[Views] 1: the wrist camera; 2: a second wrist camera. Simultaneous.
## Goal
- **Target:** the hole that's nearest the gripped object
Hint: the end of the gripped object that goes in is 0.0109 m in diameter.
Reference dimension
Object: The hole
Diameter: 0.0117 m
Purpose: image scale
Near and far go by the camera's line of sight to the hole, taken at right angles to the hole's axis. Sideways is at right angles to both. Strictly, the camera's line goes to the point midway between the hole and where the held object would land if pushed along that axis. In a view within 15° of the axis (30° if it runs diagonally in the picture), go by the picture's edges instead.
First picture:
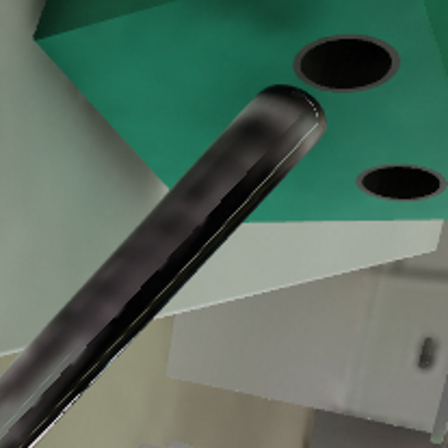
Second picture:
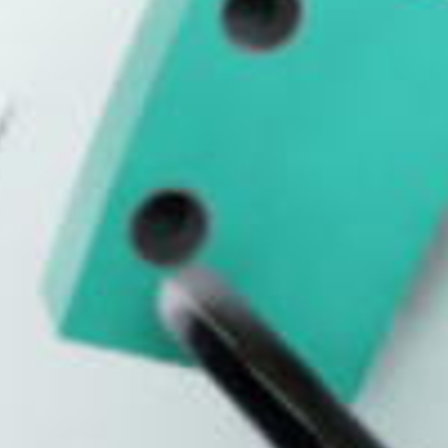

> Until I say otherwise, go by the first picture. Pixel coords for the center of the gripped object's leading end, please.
(297, 106)
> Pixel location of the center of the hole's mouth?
(344, 65)
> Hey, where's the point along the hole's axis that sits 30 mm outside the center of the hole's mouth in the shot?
(287, 248)
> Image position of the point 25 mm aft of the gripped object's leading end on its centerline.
(176, 237)
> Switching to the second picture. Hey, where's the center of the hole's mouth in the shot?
(169, 228)
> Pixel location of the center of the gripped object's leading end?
(181, 289)
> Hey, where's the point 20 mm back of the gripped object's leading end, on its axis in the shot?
(254, 368)
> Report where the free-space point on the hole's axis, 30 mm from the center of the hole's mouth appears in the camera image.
(222, 291)
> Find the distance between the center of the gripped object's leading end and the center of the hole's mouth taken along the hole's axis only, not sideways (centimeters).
1.06
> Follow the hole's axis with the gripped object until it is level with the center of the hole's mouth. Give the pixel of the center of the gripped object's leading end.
(165, 268)
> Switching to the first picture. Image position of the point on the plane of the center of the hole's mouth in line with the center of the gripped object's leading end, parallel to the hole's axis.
(318, 41)
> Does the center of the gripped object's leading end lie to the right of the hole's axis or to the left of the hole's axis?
left
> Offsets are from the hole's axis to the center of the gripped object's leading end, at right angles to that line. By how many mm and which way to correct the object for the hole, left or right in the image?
4.3 mm right
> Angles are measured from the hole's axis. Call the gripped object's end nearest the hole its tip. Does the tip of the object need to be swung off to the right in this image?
No.
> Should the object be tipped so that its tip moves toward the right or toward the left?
Its tip should move toward the left.
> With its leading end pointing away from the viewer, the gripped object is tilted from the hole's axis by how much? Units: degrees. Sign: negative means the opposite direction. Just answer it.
-0.4
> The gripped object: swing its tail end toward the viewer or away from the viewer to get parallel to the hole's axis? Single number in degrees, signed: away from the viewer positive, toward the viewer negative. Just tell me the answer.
-0.4
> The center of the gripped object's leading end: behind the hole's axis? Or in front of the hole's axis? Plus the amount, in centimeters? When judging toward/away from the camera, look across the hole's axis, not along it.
0.49 cm in front
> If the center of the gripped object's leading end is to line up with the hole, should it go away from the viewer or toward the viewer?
away
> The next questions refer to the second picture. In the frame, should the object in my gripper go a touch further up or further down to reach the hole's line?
up
